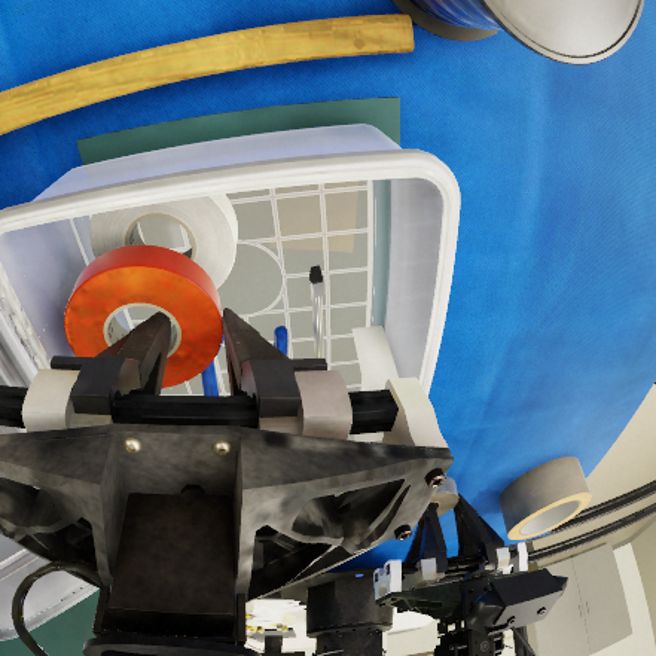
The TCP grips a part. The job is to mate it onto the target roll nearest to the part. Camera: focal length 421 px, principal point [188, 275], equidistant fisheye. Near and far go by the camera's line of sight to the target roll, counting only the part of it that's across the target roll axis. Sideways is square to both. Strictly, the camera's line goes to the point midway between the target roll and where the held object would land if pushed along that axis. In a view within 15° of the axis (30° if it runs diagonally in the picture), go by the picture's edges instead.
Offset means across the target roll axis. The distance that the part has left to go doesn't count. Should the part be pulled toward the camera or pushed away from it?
pulled

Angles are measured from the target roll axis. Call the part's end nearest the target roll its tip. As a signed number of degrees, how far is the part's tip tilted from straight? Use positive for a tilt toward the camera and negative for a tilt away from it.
-6°

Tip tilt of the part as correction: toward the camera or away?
As correction, the tip should be tilted 6° toward the camera.

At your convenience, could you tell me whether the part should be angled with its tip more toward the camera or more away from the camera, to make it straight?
Toward

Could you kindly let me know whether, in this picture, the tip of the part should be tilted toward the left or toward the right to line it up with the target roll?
The tip should be tilted toward the right.
